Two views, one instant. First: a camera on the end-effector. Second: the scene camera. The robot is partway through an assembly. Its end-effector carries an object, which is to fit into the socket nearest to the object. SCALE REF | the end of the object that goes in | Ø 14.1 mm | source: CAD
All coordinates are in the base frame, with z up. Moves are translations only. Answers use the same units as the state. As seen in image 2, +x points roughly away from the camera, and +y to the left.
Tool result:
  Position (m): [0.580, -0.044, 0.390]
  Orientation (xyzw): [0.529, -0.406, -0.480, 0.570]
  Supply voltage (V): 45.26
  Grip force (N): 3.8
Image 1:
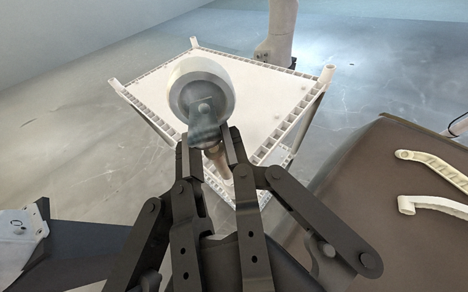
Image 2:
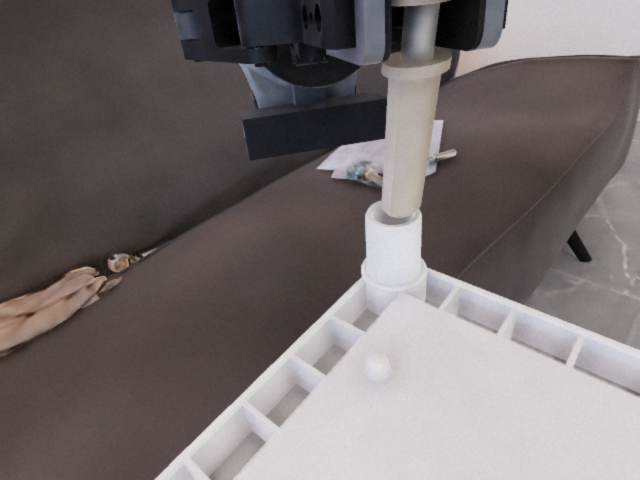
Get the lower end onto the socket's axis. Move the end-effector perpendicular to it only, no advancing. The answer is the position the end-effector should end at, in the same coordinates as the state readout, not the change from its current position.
[0.583, -0.042, 0.390]

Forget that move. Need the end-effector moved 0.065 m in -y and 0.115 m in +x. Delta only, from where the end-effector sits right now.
[0.115, -0.065, 0.000]
